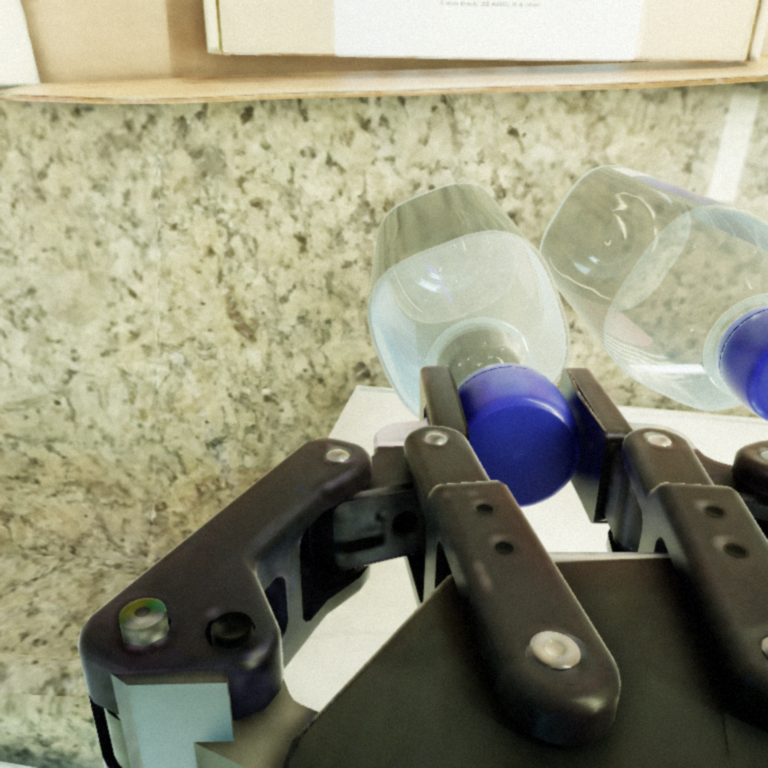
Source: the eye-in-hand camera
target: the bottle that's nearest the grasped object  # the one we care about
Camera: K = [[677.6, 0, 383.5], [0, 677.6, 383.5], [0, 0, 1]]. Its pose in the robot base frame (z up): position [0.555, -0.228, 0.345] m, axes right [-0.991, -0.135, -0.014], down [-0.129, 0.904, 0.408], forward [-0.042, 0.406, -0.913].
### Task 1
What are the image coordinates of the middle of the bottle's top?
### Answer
(488, 396)
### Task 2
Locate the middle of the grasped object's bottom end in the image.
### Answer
(502, 413)
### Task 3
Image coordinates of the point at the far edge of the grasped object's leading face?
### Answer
(517, 460)
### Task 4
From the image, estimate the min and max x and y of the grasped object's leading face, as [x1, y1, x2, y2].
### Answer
[445, 361, 560, 462]
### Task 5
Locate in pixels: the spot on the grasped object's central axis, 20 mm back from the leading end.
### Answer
(516, 453)
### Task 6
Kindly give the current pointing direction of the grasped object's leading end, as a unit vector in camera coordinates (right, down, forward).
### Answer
[0.01, -0.41, 0.91]
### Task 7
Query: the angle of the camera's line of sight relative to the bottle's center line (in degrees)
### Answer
26°
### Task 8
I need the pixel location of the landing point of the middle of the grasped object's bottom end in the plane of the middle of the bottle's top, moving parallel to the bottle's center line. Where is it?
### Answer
(493, 386)
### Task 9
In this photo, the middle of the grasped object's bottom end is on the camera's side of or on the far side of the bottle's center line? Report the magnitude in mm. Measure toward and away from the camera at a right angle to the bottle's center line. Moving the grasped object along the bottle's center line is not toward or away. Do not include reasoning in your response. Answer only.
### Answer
Camera's side, 2.5 mm
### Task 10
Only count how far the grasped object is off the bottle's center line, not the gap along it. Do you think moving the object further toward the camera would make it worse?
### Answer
Yes
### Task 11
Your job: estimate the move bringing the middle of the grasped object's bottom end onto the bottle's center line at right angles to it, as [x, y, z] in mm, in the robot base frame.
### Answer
[0.9, 3.2, 0.0]
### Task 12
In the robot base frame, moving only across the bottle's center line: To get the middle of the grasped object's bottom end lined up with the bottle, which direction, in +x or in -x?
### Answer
+x
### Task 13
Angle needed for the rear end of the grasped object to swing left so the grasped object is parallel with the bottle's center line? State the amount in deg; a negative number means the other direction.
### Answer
1
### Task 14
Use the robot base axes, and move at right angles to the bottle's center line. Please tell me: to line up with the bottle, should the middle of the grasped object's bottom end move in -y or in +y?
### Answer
+y
